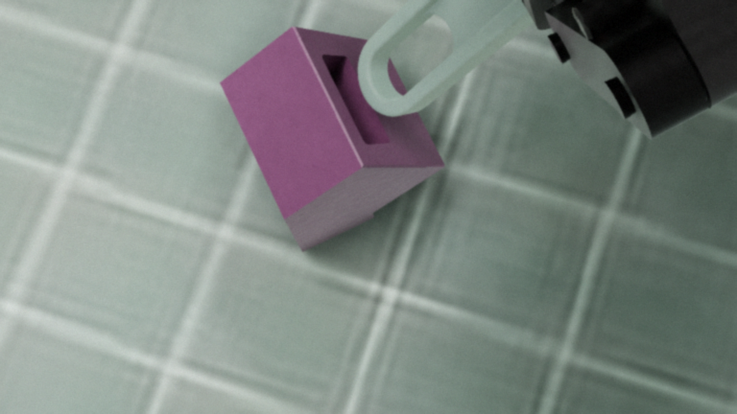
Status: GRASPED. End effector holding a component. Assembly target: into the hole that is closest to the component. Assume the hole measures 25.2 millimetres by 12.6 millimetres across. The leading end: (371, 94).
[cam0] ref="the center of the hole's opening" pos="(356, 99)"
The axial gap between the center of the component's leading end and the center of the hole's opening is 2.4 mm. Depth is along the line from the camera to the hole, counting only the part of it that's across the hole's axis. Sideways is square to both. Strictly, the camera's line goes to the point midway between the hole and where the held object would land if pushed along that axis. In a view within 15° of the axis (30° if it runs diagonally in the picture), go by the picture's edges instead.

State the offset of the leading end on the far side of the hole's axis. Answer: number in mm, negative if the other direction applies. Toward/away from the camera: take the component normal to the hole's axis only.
3.6

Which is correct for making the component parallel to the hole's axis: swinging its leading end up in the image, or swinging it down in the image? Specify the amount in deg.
Up, 4.7°

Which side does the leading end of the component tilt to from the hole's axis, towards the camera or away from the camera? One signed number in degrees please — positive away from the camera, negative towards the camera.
11.2

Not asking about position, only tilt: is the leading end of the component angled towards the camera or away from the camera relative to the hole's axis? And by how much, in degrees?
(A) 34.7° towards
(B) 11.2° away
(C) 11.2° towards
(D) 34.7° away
B
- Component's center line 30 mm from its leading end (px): (454, 22)
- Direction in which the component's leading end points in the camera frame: [-0.62, 0.48, 0.63]
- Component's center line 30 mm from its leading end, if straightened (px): (470, 24)
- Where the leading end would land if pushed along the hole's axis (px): (364, 99)
